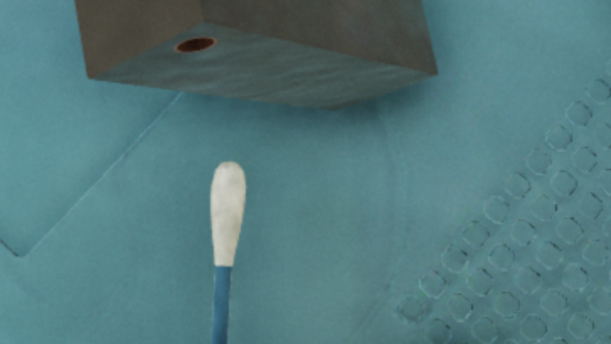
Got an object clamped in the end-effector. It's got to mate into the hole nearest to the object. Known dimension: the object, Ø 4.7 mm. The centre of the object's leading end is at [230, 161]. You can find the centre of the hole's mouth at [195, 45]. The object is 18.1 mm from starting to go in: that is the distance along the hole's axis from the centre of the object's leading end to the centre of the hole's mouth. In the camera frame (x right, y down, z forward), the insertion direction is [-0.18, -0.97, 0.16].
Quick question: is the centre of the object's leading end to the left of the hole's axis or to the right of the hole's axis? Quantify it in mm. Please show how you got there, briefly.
Leading end at [230, 161], hole at [195, 45]
Gap along the axis ≈ 18.1 mm
Pushed straight in, it lands at [206, 38]
Its miss has a component of 12.5 px to the right
Scale that way ≈ 7.0 px/mm
Offset = 12.5 / 7.0 = 1.8 mm
Final answer: 1.8 mm right
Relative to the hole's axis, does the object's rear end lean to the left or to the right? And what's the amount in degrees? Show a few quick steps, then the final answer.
Leading end at [230, 161]
20 mm back along its center line: [220, 307]
If it were straight, that would be at [257, 305]
The difference has a component of 36.3 px to the left
At about 7.45 px/mm, that's 36.3 / 7.45 = 4.9 mm
Its rear end leans asin(4.9 / 20) = 14° that way, so its leading end points to the right
Final answer: 14° left
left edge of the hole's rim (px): [176, 48]
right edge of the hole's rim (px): [214, 41]
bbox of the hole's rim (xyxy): [176, 37, 214, 51]
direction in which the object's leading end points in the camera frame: [0.07, -0.98, 0.17]
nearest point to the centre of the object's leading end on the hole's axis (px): [218, 166]
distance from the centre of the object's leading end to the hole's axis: 2.7 mm
